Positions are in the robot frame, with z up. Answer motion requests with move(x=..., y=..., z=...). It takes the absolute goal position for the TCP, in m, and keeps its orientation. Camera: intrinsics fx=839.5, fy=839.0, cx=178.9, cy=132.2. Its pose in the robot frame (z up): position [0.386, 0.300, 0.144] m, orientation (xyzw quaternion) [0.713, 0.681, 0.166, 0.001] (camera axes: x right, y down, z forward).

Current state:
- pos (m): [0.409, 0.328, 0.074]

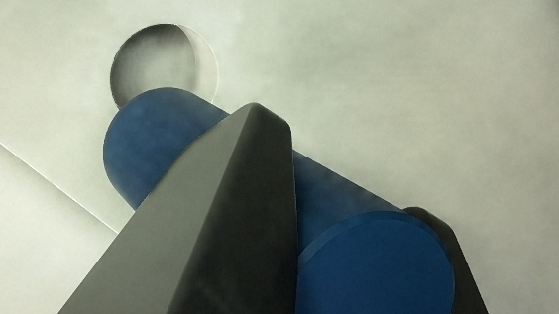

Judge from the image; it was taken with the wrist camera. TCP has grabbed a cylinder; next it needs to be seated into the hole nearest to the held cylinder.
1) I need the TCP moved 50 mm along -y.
move(x=0.409, y=0.278, z=0.074)
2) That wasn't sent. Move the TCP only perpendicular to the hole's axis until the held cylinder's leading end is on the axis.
move(x=0.404, y=0.333, z=0.074)
